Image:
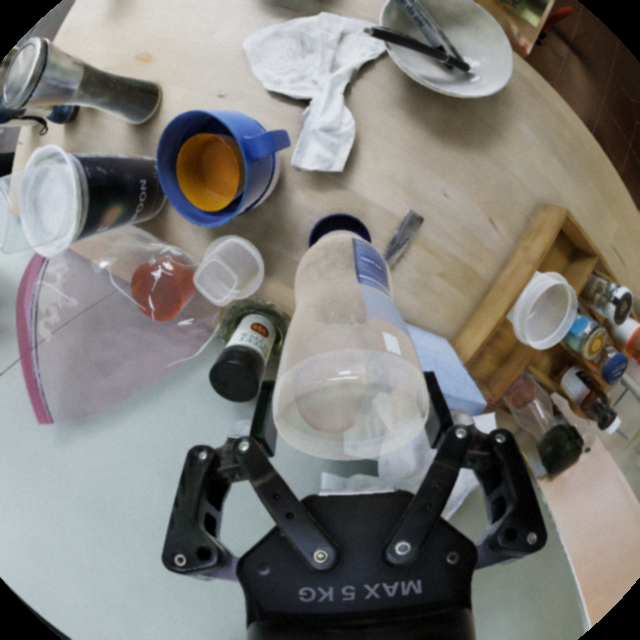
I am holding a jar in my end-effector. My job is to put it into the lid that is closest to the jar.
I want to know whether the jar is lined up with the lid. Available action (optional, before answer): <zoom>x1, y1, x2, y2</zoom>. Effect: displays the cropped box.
<zoom>180, 180, 510, 510</zoom>
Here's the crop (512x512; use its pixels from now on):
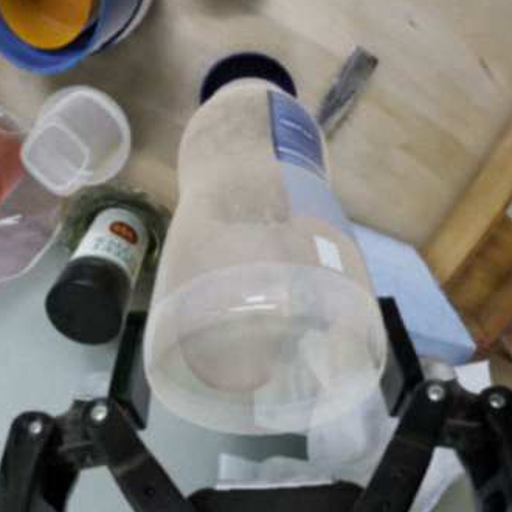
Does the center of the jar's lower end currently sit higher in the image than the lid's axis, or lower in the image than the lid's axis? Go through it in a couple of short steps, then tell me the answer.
Leading end at (250, 120), lid at (248, 100)
Gap along the axis ≈ 7.8 mm
Pushed straight in, it lands at (249, 117)
Its miss has a component of 17.4 px toward the bottom of the picture
Scale that way ≈ 1.43 px/mm
Offset = 17.4 / 1.43 = 12.2 mm
So: lower
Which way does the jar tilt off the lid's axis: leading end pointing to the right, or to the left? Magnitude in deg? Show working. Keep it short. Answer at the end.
Leading end at (250, 120)
50 mm back along its center line: (253, 157)
If it were straight, that would be at (252, 141)
The difference has a component of 1.3 px to the right
At about 1.77 px/mm, that's 1.3 / 1.77 = 0.7 mm
Its back end leans asin(0.7 / 50) = 1° that way, so its leading end points to the left
So: left, 1°
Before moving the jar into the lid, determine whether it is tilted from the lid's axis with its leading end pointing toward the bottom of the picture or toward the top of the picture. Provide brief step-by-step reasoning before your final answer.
Leading end at (250, 120)
50 mm back along its center line: (253, 157)
If it were straight, that would be at (252, 141)
The difference has a component of 17.2 px toward the bottom of the picture
At about 1.69 px/mm, that's 17.2 / 1.69 = 10.2 mm
Its back end leans asin(10.2 / 50) = 12° that way, so its leading end points toward the top of the picture
So: up
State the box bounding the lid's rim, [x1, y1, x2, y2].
[202, 54, 294, 143]
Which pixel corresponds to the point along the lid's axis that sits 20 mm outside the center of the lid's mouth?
(248, 106)
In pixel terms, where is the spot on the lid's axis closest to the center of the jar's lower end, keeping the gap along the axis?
(248, 102)
